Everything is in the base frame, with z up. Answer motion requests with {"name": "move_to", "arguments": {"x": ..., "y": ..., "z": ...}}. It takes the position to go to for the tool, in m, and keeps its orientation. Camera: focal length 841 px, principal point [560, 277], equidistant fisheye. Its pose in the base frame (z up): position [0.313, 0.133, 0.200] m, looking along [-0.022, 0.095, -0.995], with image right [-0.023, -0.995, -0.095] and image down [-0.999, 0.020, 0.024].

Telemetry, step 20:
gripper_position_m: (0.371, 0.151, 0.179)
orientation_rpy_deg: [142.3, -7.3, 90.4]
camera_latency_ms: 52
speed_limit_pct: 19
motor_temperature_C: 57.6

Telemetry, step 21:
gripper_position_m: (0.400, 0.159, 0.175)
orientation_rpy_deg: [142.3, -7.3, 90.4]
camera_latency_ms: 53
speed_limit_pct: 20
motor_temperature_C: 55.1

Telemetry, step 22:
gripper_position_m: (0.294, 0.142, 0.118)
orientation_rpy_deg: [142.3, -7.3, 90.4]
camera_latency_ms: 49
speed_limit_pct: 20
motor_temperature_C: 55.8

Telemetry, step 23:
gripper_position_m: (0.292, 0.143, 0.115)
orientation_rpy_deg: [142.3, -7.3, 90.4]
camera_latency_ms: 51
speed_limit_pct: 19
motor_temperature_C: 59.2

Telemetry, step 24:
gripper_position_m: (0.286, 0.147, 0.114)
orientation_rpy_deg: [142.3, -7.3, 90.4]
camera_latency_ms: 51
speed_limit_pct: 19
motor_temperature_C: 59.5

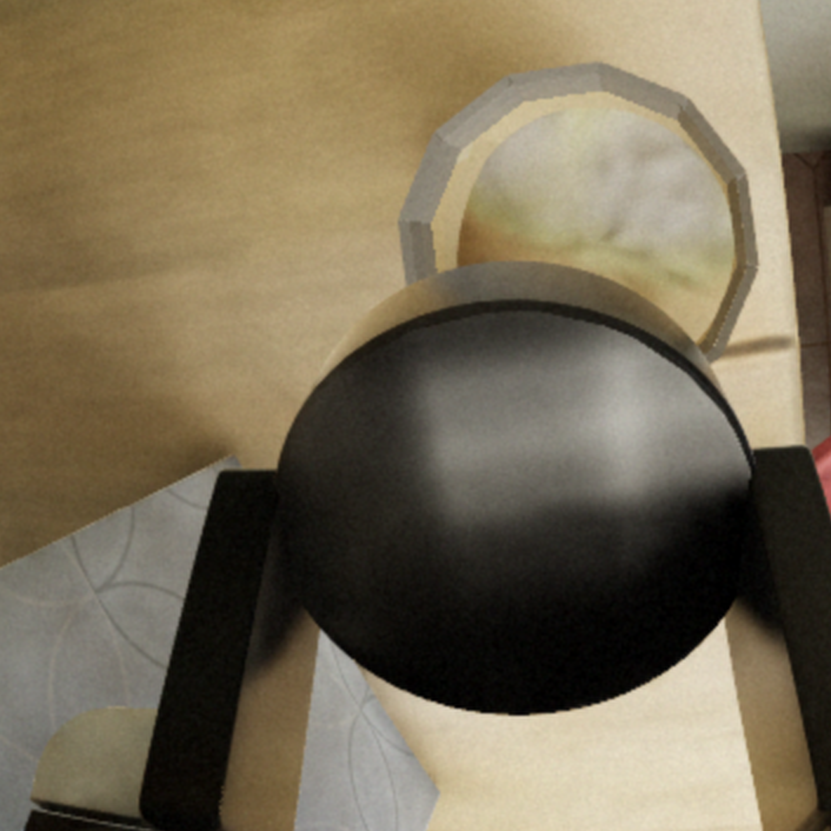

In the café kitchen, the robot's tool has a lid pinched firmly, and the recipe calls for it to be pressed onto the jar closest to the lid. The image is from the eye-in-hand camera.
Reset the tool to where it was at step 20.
{"name": "move_to", "arguments": {"x": 0.371, "y": 0.151, "z": 0.179}}
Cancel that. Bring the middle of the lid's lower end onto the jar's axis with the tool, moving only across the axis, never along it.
{"name": "move_to", "arguments": {"x": 0.312, "y": 0.140, "z": 0.114}}
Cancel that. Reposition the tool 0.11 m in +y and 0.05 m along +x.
{"name": "move_to", "arguments": {"x": 0.336, "y": 0.257, "z": 0.114}}
